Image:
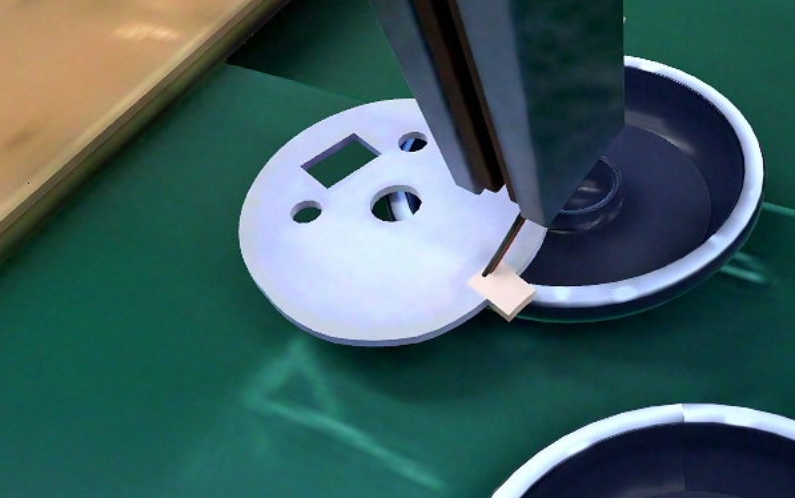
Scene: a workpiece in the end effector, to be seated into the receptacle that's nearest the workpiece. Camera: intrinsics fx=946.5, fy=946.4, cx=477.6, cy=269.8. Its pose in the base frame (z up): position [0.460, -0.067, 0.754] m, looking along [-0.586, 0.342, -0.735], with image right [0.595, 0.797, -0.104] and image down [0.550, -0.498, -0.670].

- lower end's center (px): (406, 214)
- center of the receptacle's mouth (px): (570, 161)
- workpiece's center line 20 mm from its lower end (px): (386, 123)
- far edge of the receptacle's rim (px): (549, 64)
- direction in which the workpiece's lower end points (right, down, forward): [0.09, 0.65, 0.75]
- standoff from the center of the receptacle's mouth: 1.6 mm
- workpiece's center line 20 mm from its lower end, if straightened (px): (385, 121)
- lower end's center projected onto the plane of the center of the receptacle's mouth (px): (407, 220)
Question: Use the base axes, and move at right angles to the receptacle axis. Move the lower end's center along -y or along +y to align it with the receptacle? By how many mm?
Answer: 30.0 mm +y
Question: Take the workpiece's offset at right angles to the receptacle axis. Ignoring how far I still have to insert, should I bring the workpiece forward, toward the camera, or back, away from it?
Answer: I should bring it back.
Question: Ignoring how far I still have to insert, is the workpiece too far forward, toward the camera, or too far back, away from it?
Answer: It's too far forward.
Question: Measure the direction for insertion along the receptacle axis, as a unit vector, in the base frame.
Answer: [0.00, 0.00, -1.00]
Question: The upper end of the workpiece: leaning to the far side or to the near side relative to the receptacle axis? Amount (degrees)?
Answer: 1.3 degrees to the near side
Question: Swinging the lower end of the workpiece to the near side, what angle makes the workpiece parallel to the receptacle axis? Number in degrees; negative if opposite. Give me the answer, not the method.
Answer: 1.3
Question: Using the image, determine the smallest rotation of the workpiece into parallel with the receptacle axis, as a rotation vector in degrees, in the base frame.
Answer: [0, -1, 0]
